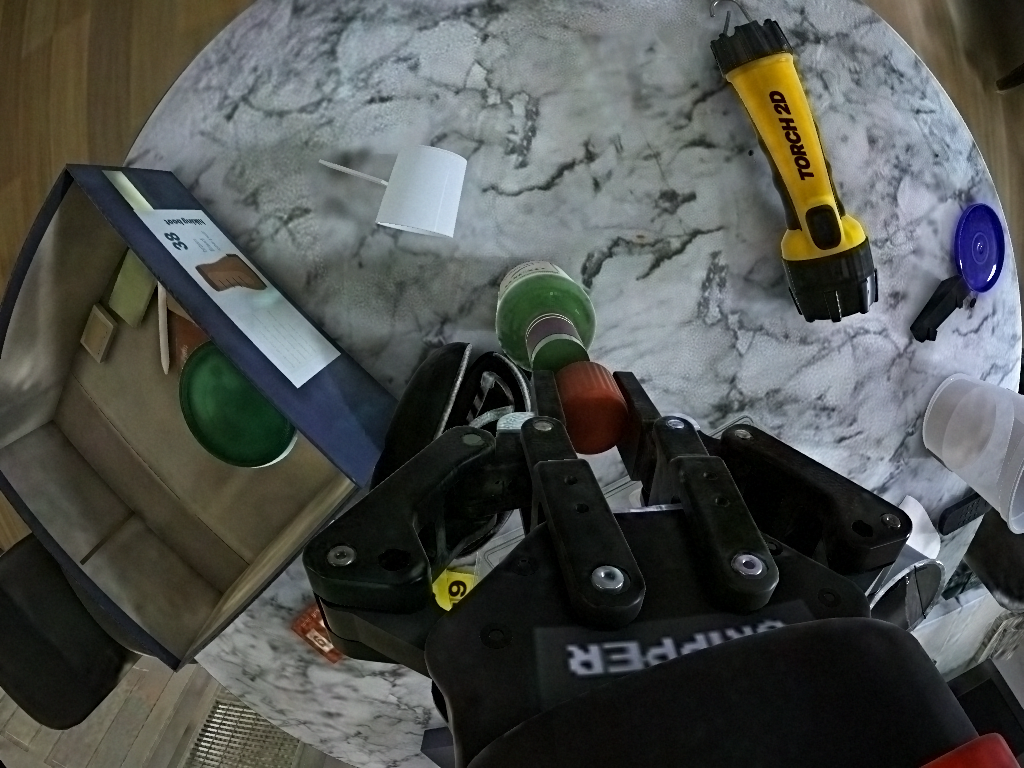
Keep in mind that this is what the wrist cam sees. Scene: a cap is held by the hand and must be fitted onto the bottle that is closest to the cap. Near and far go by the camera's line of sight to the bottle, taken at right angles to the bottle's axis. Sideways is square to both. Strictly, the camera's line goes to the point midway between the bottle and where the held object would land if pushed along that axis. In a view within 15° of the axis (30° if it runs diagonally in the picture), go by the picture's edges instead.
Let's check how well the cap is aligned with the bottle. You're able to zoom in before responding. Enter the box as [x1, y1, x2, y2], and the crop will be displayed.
[490, 300, 660, 470]
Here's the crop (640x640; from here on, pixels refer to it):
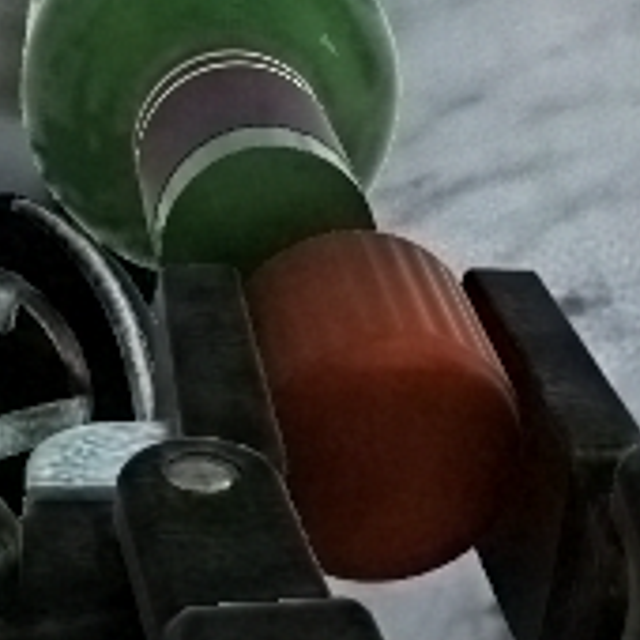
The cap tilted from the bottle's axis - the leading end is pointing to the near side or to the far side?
near side
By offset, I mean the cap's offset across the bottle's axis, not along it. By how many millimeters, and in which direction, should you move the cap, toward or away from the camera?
9.4 mm toward the camera
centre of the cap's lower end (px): (347, 348)
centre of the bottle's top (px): (269, 253)
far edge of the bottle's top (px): (307, 350)
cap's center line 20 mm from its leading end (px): (385, 458)
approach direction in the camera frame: [0.00, -0.32, 0.95]
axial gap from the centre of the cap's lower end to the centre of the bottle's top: 5.7 mm
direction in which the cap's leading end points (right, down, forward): [-0.03, -0.43, 0.90]
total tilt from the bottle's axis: 7 degrees
